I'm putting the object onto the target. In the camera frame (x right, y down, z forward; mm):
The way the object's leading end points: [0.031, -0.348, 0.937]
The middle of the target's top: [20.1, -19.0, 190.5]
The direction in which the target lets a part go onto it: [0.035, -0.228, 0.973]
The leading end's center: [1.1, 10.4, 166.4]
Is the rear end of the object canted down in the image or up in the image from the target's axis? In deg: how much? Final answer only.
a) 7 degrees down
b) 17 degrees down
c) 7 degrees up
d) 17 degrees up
a

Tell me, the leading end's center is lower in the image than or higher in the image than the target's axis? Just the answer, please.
lower

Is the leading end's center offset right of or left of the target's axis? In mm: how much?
left, 18 mm
